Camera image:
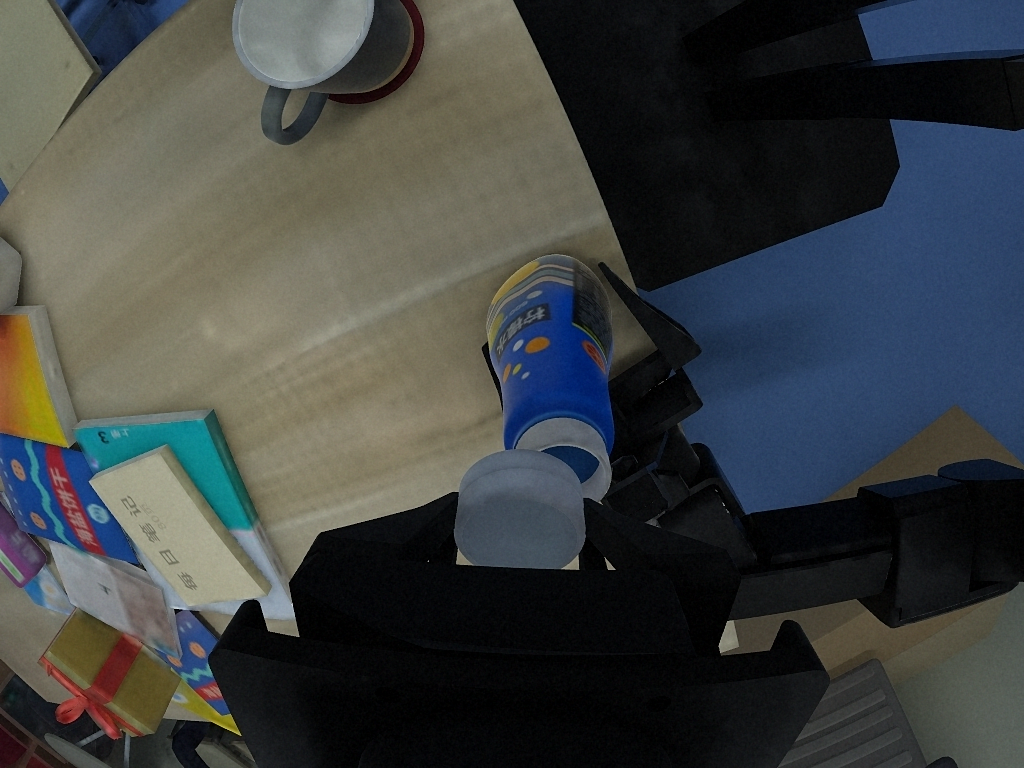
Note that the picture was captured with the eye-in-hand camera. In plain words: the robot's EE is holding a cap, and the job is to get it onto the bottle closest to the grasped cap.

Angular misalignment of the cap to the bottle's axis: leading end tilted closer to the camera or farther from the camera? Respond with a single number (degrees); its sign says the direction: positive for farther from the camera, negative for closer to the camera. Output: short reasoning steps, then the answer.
If it were straight, the cap would be seen about 39° from end-on
It's seen about 43° from end-on
Its tail end leans 43 - 39 = 4° farther from the camera, so its leading end points closer to the camera
Answer: -4
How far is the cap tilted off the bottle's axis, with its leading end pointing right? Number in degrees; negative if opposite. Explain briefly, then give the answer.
Leading end at (520, 496)
20 mm back along its center line: (519, 540)
If it were straight, that would be at (519, 536)
The difference has a component of 0.2 px right
At about 3.3 px/mm, that's 0.2 / 3.3 = 0.1 mm
Its tail end leans asin(0.1 / 20) = 0° that way
Answer: 0
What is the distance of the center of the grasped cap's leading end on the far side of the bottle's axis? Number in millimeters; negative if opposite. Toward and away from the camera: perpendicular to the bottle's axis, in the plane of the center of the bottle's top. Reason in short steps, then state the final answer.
Leading end at (520, 496), bottle at (562, 481)
Gap along the axis ≈ 11.3 mm
Pushed straight on, it lands at (521, 476)
Its miss has a component of 6.5 px closer to the camera
Scale that way ≈ 2.27 px/mm
Offset = 6.5 / 2.27 = 2.9 mm
Answer: -2.9
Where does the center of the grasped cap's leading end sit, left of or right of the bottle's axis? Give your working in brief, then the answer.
Leading end at (520, 496), bottle at (562, 481)
Gap along the axis ≈ 11.3 mm
Pushed straight on, it lands at (521, 476)
Its miss has a component of 41.2 px left
Scale that way ≈ 2.85 px/mm
Offset = 41.2 / 2.85 = 14.5 mm
Answer: left
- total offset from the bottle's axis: 14.7 mm
